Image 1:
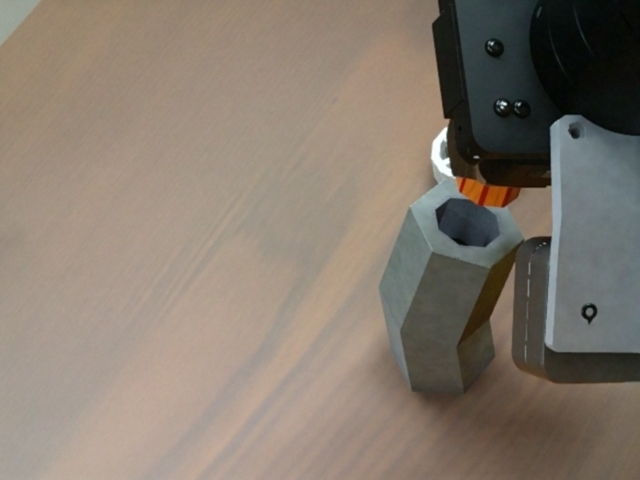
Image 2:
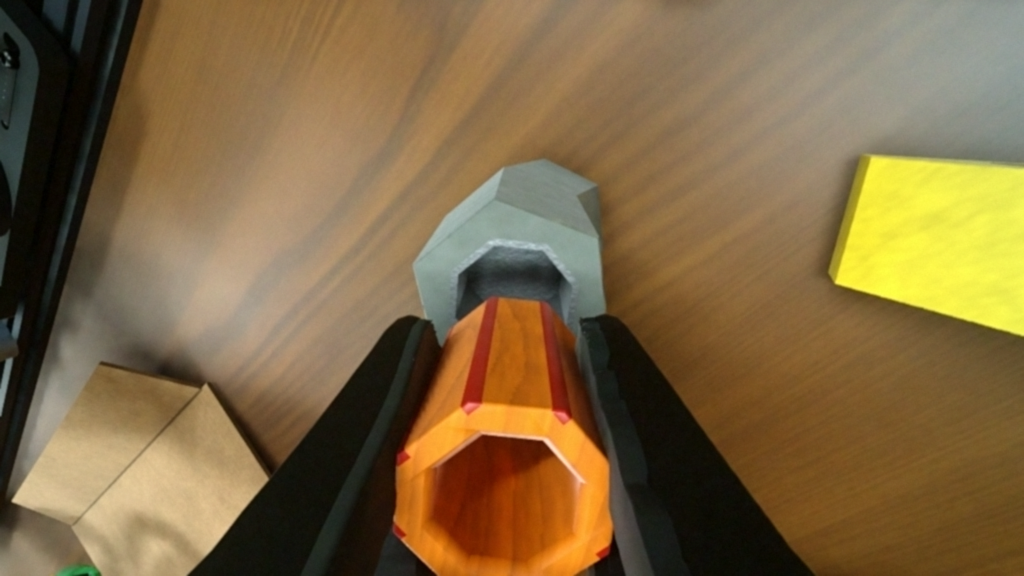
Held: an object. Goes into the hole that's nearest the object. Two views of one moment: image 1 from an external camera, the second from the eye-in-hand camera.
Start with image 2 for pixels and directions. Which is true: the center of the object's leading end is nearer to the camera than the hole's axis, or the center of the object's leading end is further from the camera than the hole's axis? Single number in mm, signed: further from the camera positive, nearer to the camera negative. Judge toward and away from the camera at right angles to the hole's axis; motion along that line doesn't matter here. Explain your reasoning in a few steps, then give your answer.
Image 2: leading end at (512, 360), hole at (512, 302)
Image 1: leading end at (486, 187), hole at (467, 222)
Let g be the gap along the axis, d the offset away from image 2's camera, and s the offset to the right in image 2
s ≈ 0.5 mm
In image 2 it looks 9.5 mm out along the axis: 0.39 g + 0.92 d - 0.01 s = 9.5
In image 1 it looks 13.5 mm out along the axis: 0.73 g - 0.61 d + 0.32 s = 13.5
Solving: g = 19.9 mm, d = 1.9 mm
So: 1.9
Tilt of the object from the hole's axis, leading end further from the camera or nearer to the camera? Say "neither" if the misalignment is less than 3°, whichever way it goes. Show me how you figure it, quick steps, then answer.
If it were straight, the object would be seen about 30° from end-on
It's seen about 24° from end-on
Its back end leans 30 - 24 = 6° nearer to the camera, so its leading end points further from the camera
So: Further
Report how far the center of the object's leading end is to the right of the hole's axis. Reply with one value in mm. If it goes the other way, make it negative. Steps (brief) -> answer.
Leading end at (512, 360), hole at (512, 302)
Gap along the axis ≈ 19.9 mm
Pushed straight in, it lands at (514, 310)
Its miss has a component of 2.3 px to the right
Scale that way ≈ 4.99 px/mm
Offset = 2.3 / 4.99 = 0.5 mm
So: 0.5
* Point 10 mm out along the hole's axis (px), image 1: (475, 202)
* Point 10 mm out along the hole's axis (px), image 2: (511, 323)
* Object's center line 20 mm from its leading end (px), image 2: (509, 426)
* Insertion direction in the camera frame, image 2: [0.02, -0.36, 0.93]
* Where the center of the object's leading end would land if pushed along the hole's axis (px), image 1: (469, 226)
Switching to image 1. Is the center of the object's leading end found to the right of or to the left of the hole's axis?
Right
